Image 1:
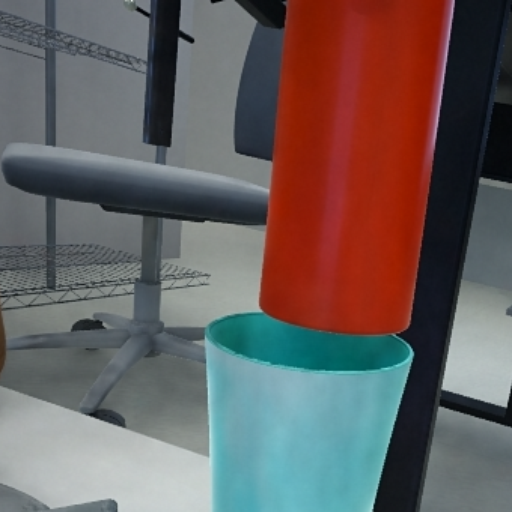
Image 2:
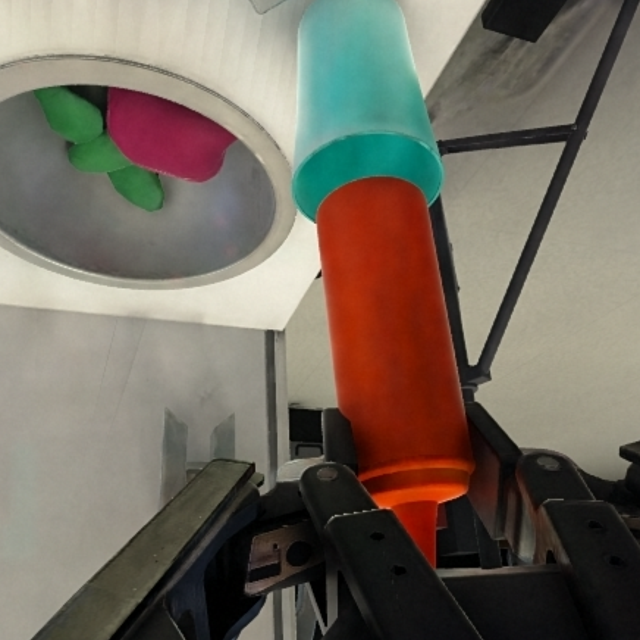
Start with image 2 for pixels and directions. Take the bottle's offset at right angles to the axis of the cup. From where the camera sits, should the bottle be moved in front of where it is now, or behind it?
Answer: in front

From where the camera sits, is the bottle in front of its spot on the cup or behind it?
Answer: behind

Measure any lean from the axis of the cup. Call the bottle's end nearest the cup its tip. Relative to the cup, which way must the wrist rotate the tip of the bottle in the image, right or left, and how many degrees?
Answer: Right, 1.9 degrees

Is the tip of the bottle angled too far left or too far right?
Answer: Too far left

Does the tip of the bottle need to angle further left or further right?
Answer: Further right
